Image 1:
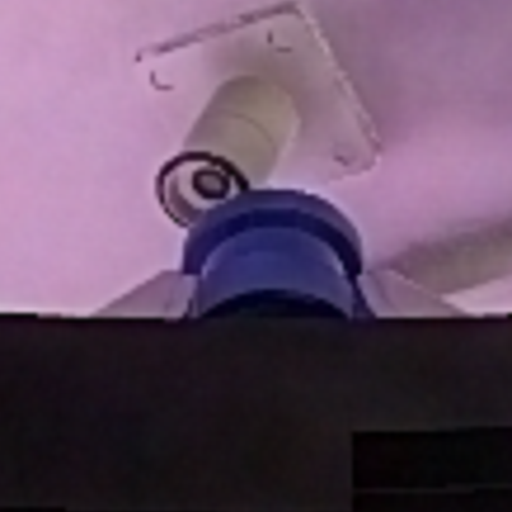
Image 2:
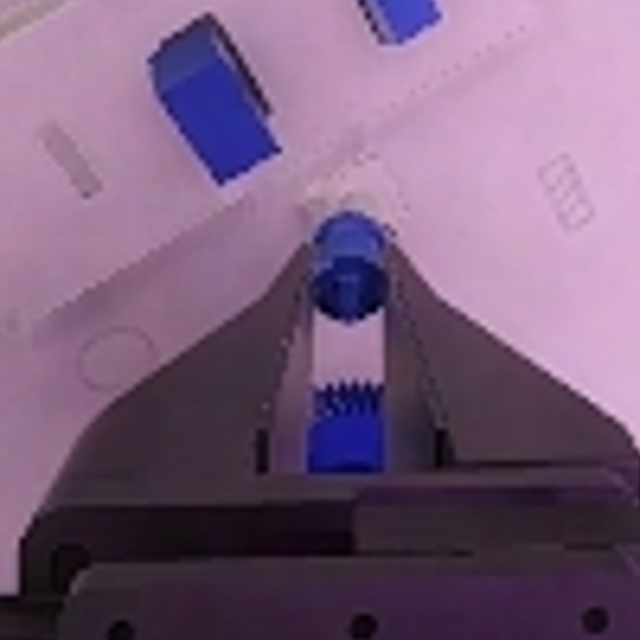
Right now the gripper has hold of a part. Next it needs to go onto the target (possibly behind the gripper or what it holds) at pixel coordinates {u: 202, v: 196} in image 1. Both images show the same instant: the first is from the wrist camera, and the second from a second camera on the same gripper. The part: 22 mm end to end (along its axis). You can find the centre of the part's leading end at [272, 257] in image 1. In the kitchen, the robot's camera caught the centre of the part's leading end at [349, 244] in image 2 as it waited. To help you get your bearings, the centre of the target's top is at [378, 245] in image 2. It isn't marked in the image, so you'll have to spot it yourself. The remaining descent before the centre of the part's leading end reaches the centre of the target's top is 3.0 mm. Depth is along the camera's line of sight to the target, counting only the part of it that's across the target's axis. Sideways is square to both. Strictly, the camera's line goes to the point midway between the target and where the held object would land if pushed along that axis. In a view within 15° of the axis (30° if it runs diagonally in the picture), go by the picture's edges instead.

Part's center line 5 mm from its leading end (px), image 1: [272, 290]
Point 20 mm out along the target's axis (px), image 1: [122, 321]
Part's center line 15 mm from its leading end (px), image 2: [349, 291]
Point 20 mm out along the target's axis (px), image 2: [412, 305]
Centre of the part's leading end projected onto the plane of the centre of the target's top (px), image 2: [345, 236]
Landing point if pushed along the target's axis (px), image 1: [282, 239]
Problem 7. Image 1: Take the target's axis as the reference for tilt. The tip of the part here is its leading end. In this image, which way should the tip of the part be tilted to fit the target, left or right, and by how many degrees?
Right, 14.3 degrees
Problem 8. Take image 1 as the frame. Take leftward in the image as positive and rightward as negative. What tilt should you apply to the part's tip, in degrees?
-14.3°
